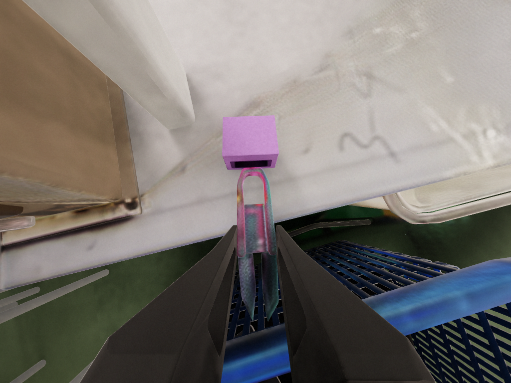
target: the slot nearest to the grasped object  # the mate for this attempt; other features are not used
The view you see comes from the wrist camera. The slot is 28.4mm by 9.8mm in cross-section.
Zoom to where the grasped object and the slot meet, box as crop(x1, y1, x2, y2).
crop(190, 100, 370, 280)
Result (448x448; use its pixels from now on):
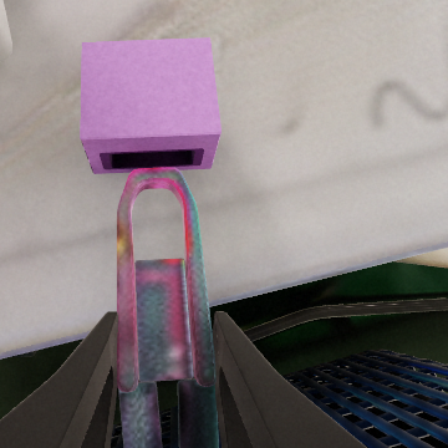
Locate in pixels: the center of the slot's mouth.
(152, 159)
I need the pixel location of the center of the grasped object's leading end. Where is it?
(154, 171)
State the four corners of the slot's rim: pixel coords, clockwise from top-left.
(108, 154), (195, 150), (192, 164), (112, 168)
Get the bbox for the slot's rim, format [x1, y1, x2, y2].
[108, 150, 195, 168]
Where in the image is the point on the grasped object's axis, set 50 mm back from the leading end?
(163, 322)
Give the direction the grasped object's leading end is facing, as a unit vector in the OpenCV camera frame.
[-0.06, -0.94, 0.32]
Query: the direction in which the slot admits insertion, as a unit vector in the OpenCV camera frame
[-0.05, -0.95, 0.32]
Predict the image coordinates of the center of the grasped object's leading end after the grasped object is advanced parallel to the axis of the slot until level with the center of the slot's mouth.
(154, 161)
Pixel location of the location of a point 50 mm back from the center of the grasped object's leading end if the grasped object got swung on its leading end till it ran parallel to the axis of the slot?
(162, 323)
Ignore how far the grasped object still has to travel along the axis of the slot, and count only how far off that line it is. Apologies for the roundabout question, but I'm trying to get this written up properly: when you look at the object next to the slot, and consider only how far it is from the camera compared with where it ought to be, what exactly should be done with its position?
Move it closer to the camera
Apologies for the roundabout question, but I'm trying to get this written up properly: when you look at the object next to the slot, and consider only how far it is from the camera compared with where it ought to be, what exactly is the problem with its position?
It's too far from the camera
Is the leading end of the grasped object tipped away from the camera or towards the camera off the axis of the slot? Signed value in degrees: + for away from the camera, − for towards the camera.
0
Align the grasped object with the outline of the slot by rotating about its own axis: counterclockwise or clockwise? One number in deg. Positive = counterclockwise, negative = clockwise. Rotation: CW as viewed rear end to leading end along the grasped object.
+2
